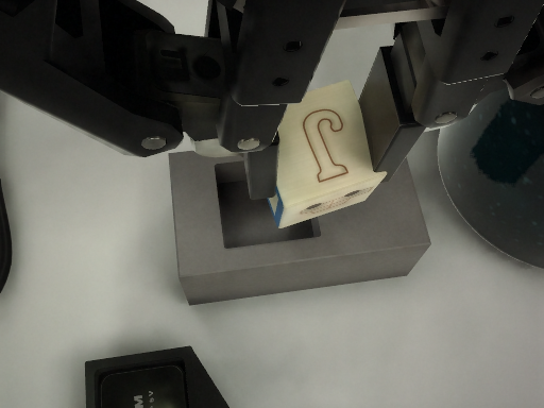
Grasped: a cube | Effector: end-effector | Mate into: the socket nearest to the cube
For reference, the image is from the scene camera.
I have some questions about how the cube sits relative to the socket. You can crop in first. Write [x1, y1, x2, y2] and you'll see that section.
[180, 10, 460, 290]
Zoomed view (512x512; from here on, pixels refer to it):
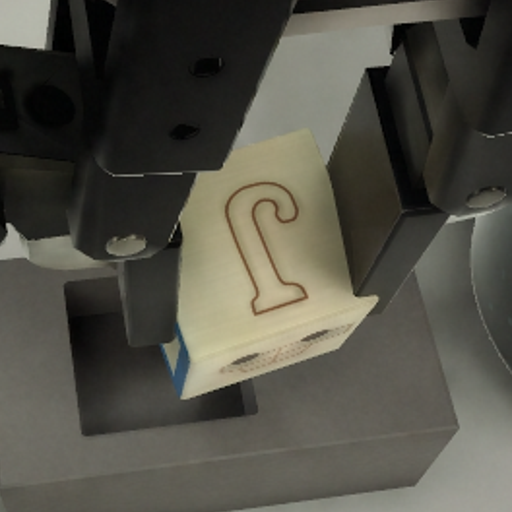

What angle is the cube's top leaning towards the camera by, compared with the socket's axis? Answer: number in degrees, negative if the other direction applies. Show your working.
Leading end at (231, 297)
20 mm back along its center line: (244, 261)
If it were straight, that would be at (242, 236)
The difference has a component of 22.4 px nearer to the camera
At about 5.46 px/mm, that's 22.4 / 5.46 = 4.1 mm
Its top leans asin(4.1 / 20) = 12° that way, so its leading end points further from the camera
Final answer: 12

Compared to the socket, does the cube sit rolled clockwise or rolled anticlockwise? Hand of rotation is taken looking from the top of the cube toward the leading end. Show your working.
Across its leading end, its midline runs from (151, 323) to (310, 272)
Matched to the socket, that would run from (147, 308) to (314, 287)
So it's rolled about 11° anticlockwise
Final answer: anticlockwise

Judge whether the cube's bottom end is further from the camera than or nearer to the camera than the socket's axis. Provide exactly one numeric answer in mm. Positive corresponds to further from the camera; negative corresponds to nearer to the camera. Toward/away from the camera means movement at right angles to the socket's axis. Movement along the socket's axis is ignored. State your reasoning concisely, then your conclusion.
Leading end at (231, 297), socket at (158, 346)
Gap along the axis ≈ 14.1 mm
Pushed straight in, it lands at (225, 333)
Its miss has a component of 19.9 px further from the camera
Scale that way ≈ 4.81 px/mm
Offset = 19.9 / 4.81 = 4.1 mm
Final answer: 4.1

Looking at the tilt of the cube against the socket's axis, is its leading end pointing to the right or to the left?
left

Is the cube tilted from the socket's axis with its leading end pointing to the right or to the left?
left

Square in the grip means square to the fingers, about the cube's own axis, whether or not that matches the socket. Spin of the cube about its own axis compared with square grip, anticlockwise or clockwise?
anticlockwise

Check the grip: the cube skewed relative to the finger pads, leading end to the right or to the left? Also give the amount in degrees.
1° right
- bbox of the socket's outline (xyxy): [62, 262, 259, 437]
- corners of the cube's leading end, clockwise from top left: (124, 247), (281, 198), (340, 348), (179, 402)
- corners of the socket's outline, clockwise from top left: (62, 282), (228, 262), (259, 414), (81, 437)
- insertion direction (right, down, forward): [-0.03, 0.43, 0.90]
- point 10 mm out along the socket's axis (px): (159, 321)
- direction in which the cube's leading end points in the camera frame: [-0.04, 0.23, 0.97]
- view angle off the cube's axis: 18°
